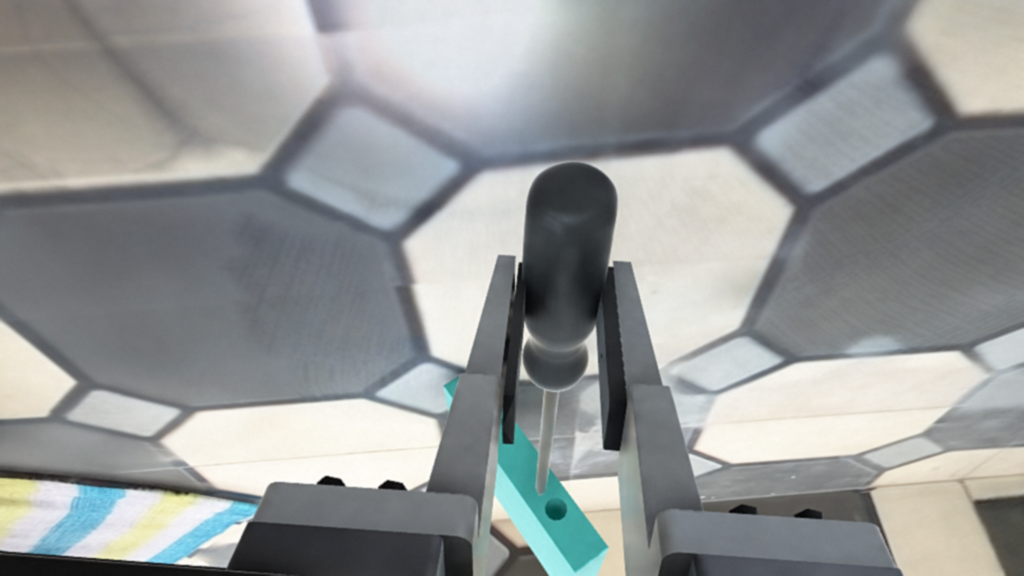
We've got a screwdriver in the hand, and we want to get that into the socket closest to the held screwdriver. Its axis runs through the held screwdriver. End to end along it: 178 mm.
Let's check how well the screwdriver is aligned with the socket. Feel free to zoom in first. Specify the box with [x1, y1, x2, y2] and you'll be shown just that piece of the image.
[480, 450, 590, 560]
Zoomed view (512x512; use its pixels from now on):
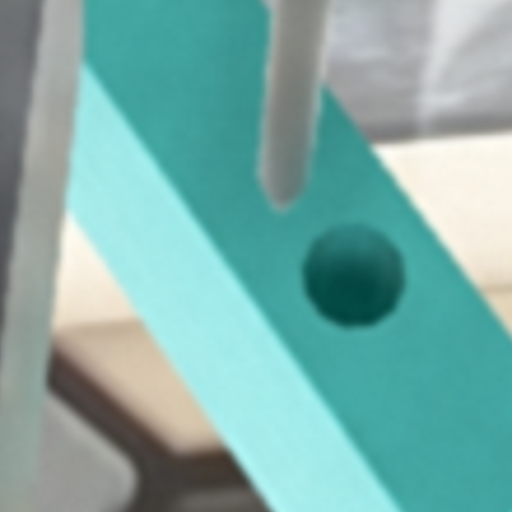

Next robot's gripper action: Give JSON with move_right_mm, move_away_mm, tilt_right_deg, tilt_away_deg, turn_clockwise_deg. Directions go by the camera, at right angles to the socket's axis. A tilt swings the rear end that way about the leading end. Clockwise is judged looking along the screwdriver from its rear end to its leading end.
{"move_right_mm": 7.0, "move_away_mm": -1.8, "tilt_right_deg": -1, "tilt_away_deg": 0, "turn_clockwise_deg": 0}

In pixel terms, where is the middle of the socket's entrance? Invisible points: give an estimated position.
(353, 275)

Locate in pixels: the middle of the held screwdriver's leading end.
(280, 205)

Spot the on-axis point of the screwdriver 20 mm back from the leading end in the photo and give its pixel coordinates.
(289, 125)

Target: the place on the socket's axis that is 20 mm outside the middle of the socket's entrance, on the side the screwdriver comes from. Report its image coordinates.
(364, 202)

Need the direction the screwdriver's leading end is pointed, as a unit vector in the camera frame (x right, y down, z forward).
[0.00, 0.57, 0.82]

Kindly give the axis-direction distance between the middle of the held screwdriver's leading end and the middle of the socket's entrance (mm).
10.7

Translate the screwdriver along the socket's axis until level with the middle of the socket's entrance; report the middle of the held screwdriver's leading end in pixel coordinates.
(277, 243)

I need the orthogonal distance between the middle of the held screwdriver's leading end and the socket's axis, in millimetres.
7.2
